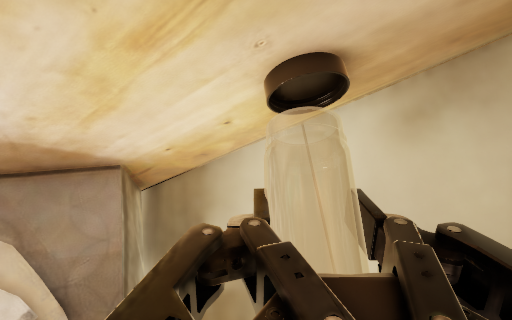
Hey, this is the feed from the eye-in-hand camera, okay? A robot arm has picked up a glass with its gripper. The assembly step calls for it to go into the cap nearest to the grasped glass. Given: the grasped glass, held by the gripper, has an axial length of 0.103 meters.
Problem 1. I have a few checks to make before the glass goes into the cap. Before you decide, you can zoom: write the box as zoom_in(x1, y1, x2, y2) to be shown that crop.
zoom_in(110, 0, 410, 300)
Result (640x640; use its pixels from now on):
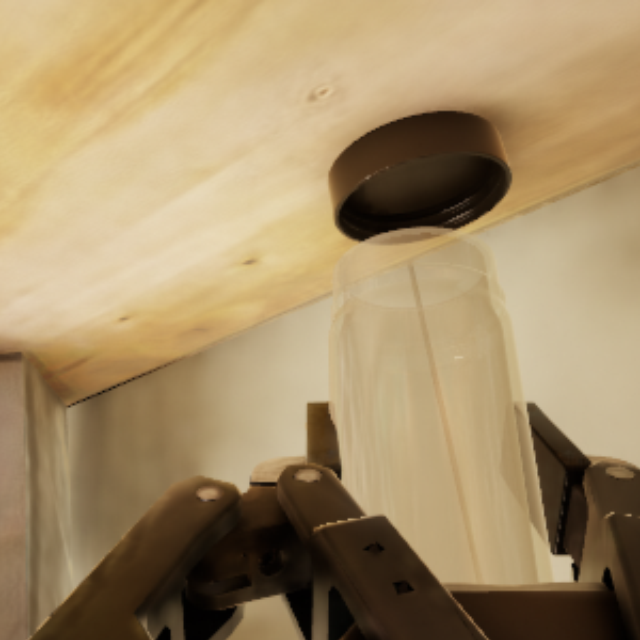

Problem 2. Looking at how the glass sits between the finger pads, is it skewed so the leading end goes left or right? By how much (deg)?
0°

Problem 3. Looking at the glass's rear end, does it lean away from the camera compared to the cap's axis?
No

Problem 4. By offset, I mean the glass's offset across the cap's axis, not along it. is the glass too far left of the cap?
yes

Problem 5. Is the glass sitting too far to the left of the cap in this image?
Yes

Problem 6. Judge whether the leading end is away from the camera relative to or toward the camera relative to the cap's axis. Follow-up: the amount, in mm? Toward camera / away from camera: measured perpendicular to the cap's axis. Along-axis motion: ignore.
0.0 mm
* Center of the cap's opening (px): (421,204)
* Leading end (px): (412,274)
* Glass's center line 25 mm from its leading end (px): (420,356)
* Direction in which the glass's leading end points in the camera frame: [-0.01, -0.90, 0.43]
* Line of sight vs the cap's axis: 63°
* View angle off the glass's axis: 59°
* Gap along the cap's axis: 19.8 mm
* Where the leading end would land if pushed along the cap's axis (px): (398,210)
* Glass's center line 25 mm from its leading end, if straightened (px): (432,360)
